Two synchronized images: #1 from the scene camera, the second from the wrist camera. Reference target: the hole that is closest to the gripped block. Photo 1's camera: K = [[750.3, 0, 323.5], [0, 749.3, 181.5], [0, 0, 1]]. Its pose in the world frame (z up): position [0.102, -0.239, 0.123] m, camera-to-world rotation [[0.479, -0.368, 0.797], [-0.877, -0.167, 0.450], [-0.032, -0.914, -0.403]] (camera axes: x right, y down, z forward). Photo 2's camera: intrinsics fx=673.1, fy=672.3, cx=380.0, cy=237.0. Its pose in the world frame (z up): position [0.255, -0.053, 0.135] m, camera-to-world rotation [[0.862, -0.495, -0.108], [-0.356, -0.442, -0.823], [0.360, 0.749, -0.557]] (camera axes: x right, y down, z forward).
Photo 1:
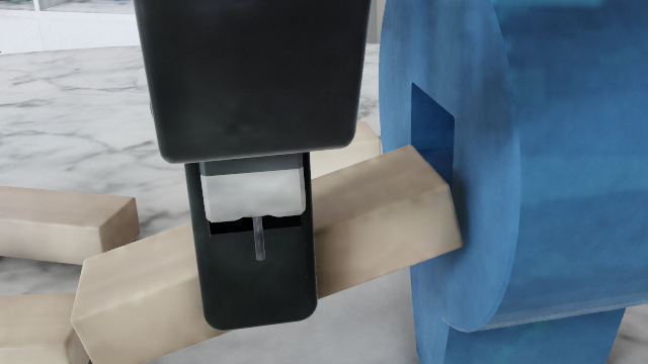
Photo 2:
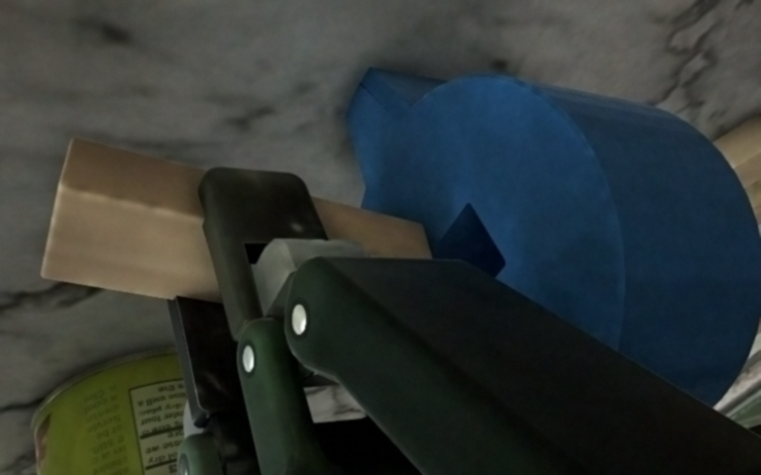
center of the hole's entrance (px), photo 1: (430,135)
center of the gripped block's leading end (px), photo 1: (437,192)
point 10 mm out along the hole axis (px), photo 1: (386,140)
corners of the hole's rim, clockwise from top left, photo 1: (411,81), (454,117), (451,196), (410,151)
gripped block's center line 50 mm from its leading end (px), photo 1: (210,273)
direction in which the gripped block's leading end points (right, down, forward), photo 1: [0.94, -0.33, 0.06]
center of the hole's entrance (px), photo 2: (454,273)
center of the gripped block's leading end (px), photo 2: (405,280)
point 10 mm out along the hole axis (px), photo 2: (418,274)
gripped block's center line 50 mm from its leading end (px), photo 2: (191,236)
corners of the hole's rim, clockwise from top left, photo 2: (468,200), (507,263), (441,342), (410,281)
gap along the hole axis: 2.7 mm
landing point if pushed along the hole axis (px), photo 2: (414,280)
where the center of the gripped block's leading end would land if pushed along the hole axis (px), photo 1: (449,190)
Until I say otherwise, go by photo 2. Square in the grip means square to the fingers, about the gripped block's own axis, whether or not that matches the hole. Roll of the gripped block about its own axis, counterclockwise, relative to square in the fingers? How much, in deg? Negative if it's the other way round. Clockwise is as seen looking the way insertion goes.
2
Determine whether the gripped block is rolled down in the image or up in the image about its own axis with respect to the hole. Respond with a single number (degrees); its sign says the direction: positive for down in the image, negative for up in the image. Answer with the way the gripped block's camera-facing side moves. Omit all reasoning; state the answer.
-2
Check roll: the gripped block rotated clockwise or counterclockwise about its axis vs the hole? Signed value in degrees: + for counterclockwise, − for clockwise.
2
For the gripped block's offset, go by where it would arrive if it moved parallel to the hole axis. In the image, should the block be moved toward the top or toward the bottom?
Top
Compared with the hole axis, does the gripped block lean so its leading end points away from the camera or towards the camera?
towards
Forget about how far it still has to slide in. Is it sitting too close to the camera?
No
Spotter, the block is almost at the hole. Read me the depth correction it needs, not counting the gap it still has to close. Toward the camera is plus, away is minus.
+14.6 mm
